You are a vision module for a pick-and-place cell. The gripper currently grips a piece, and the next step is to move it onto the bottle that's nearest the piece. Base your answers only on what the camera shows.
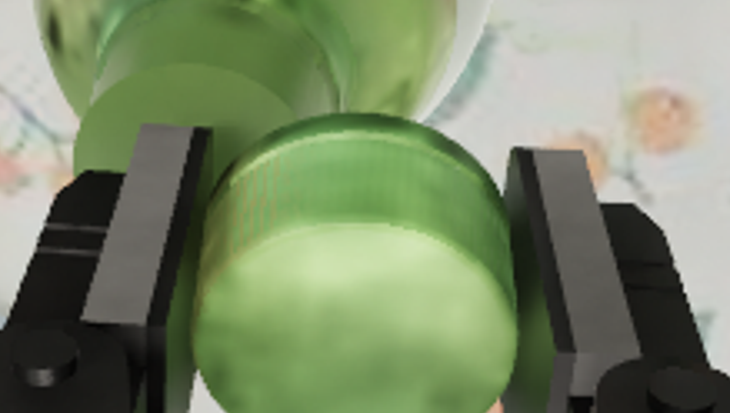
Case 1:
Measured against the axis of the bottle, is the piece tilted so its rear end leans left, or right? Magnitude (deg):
right, 4 deg
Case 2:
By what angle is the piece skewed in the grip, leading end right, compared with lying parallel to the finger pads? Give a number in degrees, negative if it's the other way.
0
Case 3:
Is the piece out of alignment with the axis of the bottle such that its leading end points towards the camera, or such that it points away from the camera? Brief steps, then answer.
Leading end at (356, 239)
10 mm back along its center line: (354, 304)
If it were straight, that would be at (349, 298)
The difference has a component of 5.0 px away from the camera
At about 8.72 px/mm, that's 5.0 / 8.72 = 0.6 mm
Its rear end leans asin(0.6 / 10) = 3° that way, so its leading end points towards the camera
Final answer: towards
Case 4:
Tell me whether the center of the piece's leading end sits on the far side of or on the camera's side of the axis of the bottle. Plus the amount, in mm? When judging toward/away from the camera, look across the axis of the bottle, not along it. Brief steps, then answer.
Leading end at (356, 239), bottle at (195, 175)
Gap along the axis ≈ 4.6 mm
Pushed straight on, it lands at (359, 214)
Its miss has a component of 5.2 px away from the camera
Scale that way ≈ 8.34 px/mm
Offset = 5.2 / 8.34 = 0.6 mm
Final answer: far side, 0.6 mm
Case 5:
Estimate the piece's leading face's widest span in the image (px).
307 px
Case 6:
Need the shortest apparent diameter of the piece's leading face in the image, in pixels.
244 px
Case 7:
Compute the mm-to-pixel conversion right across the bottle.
9.9
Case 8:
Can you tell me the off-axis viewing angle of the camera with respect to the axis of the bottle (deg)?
32 deg
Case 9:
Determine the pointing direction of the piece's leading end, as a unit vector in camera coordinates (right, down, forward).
[0.03, -0.56, 0.83]
